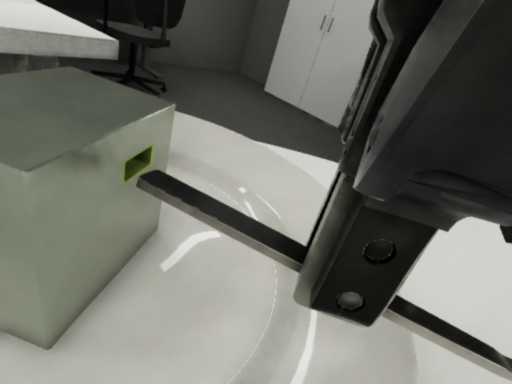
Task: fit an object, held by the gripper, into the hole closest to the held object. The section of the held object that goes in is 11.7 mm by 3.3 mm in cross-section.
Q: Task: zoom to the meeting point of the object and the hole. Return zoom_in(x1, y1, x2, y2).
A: zoom_in(60, 30, 360, 330)
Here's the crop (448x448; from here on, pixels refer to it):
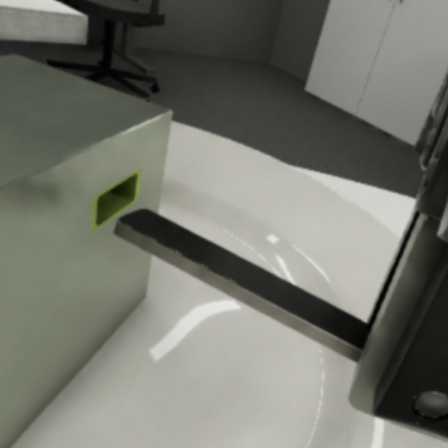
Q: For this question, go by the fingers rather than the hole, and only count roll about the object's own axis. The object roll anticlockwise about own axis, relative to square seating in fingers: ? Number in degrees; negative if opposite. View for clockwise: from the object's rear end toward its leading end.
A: -9
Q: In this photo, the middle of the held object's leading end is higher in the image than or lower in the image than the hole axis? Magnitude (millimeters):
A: lower, 3.2 mm
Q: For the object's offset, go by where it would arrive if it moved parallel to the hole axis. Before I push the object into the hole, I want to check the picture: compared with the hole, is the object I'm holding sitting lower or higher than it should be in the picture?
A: lower
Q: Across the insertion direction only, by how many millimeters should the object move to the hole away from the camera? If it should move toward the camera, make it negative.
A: +9.3 mm
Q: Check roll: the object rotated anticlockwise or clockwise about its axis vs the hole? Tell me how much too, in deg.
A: clockwise, 10°
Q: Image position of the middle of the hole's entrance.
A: (117, 198)
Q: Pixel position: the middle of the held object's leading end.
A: (128, 219)
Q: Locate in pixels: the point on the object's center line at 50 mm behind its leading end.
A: (351, 337)
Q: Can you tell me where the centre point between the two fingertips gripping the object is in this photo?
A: (406, 384)
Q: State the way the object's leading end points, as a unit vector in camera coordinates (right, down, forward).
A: [-0.89, -0.46, 0.06]
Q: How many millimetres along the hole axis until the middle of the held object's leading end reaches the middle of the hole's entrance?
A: 7.9 mm
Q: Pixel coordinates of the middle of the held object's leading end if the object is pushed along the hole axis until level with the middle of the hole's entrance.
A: (92, 205)
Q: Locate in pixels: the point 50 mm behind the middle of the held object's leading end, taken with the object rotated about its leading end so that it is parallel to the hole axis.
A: (364, 307)
